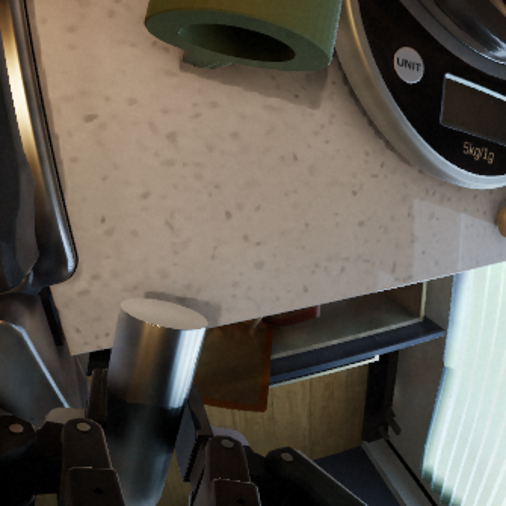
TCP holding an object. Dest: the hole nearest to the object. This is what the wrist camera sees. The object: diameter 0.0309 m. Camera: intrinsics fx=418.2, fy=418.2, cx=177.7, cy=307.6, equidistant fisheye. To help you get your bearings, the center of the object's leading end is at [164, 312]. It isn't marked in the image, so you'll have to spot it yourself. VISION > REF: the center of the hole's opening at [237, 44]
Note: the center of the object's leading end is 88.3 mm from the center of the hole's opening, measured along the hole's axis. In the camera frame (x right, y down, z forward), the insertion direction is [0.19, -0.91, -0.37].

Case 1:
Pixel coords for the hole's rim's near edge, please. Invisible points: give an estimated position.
[242, 27]
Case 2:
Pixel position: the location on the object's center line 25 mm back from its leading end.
[150, 376]
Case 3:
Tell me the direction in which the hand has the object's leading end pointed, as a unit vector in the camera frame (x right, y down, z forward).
[0.22, -0.94, -0.26]
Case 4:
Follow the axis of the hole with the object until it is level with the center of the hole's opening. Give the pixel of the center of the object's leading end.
[217, 52]
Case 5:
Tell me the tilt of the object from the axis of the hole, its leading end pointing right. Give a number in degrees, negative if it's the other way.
2
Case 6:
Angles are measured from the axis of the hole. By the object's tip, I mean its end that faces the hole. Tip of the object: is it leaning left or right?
Right.
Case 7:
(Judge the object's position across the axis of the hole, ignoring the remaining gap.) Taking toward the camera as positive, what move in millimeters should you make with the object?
14.6 mm
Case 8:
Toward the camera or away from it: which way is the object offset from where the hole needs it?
Away
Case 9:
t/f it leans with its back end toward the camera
true
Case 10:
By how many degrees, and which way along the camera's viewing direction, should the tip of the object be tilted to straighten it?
6° toward the camera
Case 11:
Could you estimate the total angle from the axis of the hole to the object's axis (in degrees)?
7°
